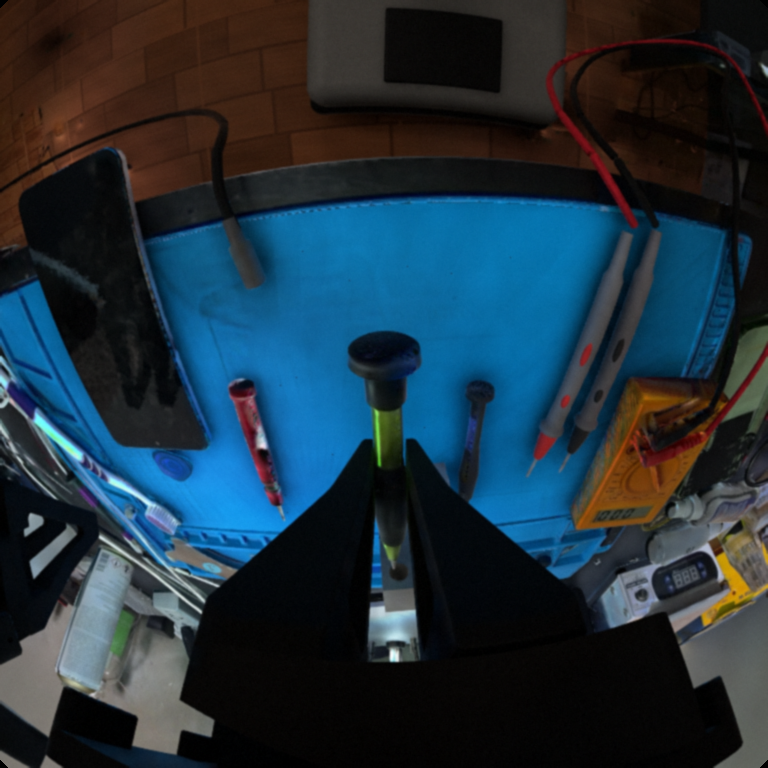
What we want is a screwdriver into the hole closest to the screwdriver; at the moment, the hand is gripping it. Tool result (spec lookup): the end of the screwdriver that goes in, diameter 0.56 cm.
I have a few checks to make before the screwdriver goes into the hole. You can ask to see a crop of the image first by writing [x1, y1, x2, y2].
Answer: [340, 520, 440, 620]
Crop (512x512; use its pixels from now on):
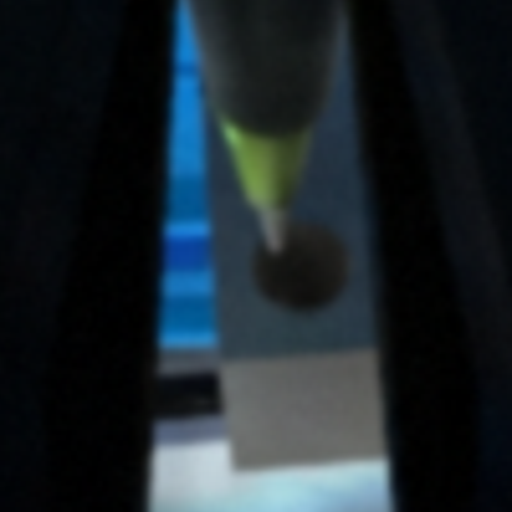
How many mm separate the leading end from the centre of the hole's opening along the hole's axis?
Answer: 3 mm
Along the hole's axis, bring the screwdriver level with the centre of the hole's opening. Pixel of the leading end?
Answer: (277,262)
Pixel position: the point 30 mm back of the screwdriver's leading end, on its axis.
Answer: (267,70)
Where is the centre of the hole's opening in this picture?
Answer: (301,265)
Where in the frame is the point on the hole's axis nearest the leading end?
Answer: (300,250)
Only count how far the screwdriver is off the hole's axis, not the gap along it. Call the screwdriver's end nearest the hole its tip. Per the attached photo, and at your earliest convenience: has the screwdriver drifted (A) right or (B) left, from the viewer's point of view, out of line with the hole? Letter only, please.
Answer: B
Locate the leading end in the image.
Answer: (276,247)
